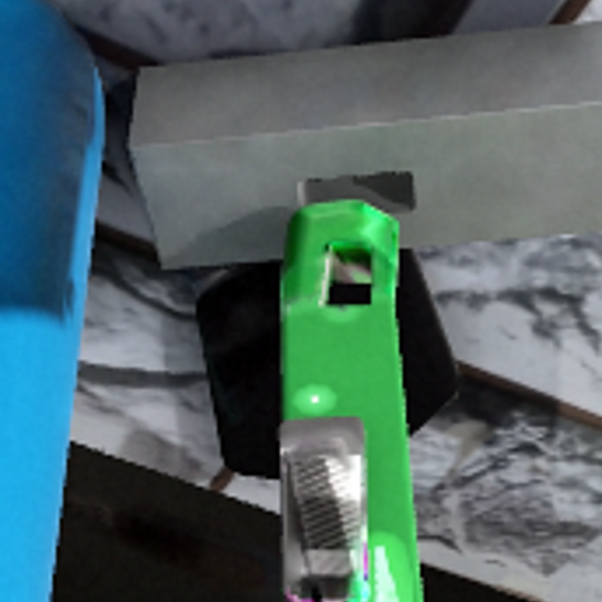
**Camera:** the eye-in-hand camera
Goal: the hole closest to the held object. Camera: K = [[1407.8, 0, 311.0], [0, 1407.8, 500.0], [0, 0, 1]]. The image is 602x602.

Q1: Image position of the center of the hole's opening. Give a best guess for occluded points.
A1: (356, 196)

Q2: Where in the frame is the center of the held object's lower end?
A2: (340, 216)

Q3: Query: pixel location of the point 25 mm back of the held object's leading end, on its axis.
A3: (341, 287)

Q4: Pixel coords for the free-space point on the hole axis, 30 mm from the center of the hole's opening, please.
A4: (357, 286)

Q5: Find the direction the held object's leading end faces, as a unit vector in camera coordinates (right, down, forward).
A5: [0.01, -0.75, 0.67]

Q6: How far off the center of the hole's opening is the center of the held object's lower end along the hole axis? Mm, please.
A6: 7 mm

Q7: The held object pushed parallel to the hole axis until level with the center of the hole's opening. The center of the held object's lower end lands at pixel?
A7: (340, 196)

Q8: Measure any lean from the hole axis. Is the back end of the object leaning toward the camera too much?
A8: Yes

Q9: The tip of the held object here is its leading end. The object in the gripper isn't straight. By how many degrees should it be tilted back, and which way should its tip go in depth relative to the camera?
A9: 3°, tip toward the camera

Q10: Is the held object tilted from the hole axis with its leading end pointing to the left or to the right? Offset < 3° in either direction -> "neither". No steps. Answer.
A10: neither
